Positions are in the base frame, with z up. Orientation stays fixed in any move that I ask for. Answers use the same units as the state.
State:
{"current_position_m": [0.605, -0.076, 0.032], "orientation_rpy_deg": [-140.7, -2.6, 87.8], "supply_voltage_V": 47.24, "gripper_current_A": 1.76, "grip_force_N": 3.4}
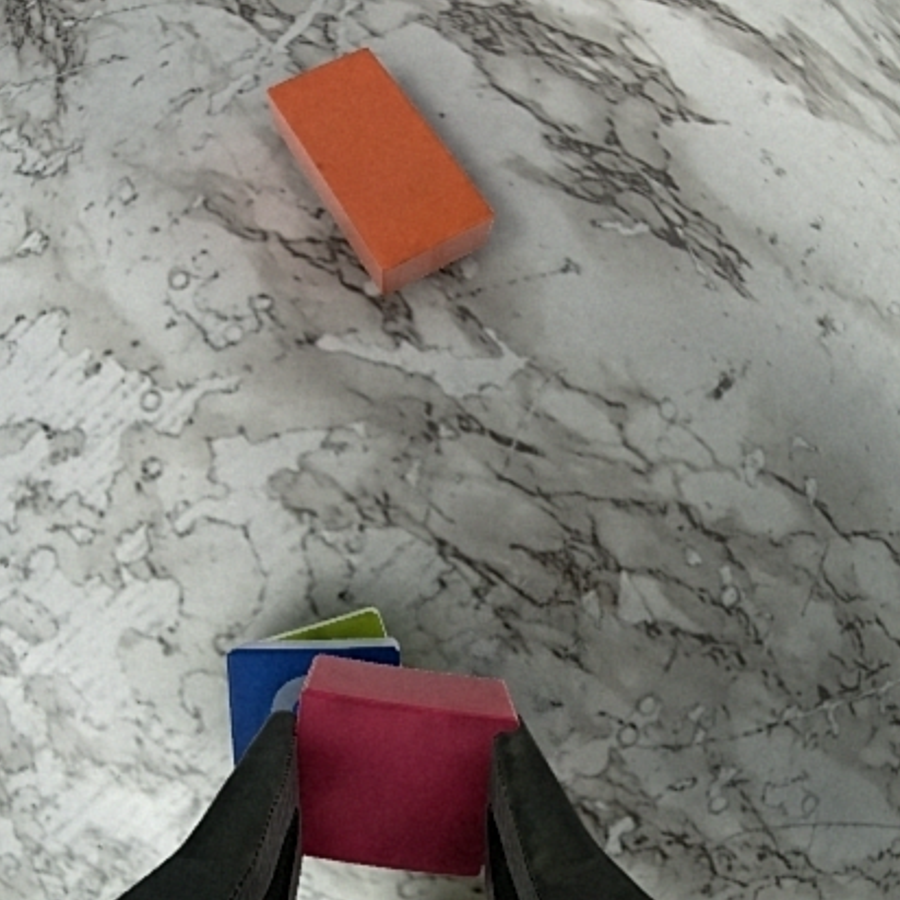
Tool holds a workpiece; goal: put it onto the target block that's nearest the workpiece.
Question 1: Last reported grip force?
3.4 N
